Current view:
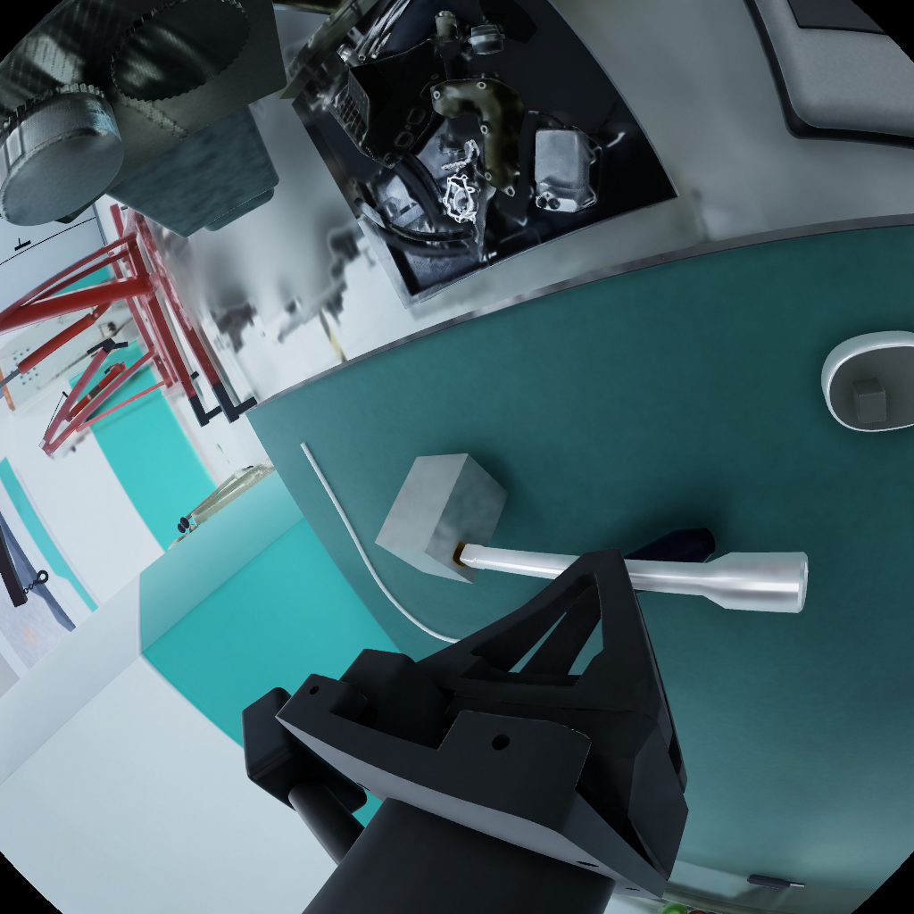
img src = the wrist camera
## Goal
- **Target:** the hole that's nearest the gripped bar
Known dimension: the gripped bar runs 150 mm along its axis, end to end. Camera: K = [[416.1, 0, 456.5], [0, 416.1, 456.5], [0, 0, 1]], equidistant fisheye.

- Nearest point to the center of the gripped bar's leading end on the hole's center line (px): (466, 555)

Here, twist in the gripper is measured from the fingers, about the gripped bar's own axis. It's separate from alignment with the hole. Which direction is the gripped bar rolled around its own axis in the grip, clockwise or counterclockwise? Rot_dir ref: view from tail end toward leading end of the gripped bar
Counterclockwise
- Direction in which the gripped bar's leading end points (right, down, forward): [-0.59, 0.10, 0.80]
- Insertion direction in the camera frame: [-0.70, 0.04, 0.71]

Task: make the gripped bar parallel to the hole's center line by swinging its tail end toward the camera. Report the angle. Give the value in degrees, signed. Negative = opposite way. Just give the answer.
-8.7

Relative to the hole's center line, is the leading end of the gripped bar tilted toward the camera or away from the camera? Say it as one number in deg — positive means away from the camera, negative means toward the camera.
8.7
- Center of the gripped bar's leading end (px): (467, 555)
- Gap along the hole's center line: 3.2 mm

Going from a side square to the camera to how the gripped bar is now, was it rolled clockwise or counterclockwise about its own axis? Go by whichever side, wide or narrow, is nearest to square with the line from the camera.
Clockwise

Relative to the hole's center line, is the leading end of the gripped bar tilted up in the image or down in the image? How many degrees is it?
Down, 0.6 degrees

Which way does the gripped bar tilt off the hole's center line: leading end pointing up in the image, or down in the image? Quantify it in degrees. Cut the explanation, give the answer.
Down, 0.6 degrees
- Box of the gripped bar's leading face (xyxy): [457, 542, 478, 567]

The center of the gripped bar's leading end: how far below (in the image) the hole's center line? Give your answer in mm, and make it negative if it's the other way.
-0.1
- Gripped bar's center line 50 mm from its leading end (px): (544, 565)
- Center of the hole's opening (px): (462, 554)
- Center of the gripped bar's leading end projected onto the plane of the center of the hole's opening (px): (463, 554)
